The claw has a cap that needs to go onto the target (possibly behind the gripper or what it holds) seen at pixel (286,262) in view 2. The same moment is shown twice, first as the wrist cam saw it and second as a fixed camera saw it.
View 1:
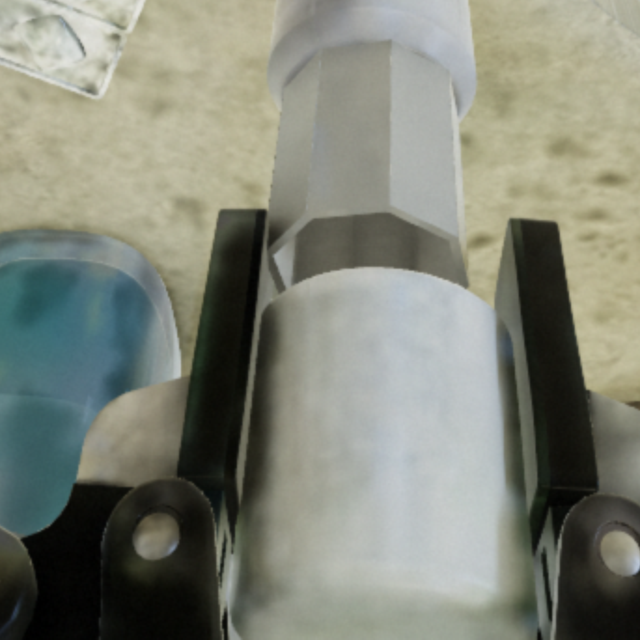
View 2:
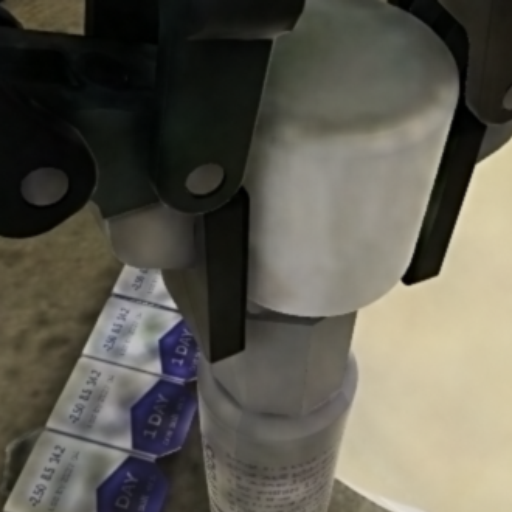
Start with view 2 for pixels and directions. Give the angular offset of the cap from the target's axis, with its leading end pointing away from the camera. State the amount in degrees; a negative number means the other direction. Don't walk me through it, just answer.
+1
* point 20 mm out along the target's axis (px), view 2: (292, 180)
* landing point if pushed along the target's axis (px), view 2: (307, 270)
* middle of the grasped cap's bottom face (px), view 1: (382, 333)
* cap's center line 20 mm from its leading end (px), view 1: (379, 484)
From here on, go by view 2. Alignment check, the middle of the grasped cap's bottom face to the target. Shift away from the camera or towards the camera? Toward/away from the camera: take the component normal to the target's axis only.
away
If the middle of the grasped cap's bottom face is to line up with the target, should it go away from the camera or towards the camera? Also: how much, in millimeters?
2 mm away
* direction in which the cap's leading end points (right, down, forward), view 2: [-0.09, 0.52, 0.85]
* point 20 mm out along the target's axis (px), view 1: (361, 407)
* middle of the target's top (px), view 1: (366, 270)
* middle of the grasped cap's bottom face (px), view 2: (310, 242)
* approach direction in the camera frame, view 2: [-0.09, 0.54, 0.84]
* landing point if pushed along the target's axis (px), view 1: (383, 285)
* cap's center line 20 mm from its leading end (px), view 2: (320, 154)
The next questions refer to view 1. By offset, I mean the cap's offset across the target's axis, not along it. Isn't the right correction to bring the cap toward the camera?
Yes
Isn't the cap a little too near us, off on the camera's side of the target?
No
